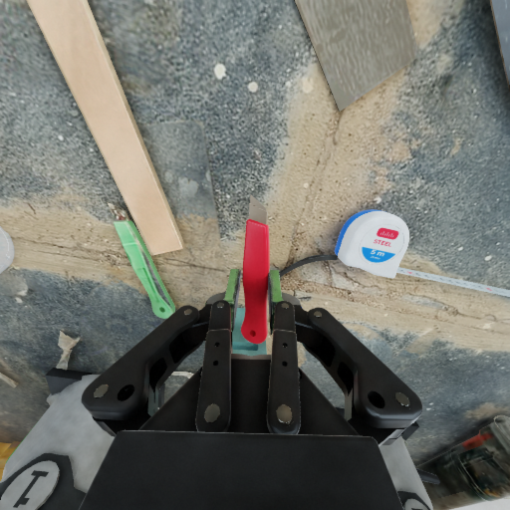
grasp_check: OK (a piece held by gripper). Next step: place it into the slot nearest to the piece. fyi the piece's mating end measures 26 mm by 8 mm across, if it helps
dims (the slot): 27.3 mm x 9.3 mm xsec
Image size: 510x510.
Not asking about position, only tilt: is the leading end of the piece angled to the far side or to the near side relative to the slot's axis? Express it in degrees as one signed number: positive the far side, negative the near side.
0.3

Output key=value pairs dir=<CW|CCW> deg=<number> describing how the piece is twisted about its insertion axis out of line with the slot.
dir=CW deg=20.0

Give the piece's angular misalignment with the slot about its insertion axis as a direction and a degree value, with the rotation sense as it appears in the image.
clockwise 20.0 deg

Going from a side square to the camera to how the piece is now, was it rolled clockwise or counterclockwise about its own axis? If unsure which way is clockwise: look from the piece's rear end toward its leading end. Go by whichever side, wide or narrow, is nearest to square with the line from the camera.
Clockwise

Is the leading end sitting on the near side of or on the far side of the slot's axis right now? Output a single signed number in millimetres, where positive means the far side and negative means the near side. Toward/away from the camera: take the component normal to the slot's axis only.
0.6

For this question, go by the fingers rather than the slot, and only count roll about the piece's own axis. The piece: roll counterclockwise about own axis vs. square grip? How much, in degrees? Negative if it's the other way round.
-18.1

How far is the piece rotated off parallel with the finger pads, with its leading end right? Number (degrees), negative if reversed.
-0.4

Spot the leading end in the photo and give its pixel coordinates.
(253, 341)

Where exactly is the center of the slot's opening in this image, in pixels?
(244, 346)

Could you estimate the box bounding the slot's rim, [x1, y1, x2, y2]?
[230, 341, 258, 350]

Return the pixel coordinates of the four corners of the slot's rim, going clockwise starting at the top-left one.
(231, 341), (258, 342), (258, 350), (230, 349)

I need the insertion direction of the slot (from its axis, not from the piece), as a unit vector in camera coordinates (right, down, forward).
[-0.09, 0.91, 0.40]

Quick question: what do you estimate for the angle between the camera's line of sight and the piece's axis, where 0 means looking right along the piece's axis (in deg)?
42.2°

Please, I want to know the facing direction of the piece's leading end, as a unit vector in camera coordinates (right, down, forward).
[-0.02, 0.92, 0.40]

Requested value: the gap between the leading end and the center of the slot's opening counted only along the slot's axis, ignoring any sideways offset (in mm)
7.6 mm

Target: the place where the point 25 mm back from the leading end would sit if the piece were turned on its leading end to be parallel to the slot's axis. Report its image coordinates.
(256, 321)

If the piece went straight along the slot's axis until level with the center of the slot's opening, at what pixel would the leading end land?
(253, 346)
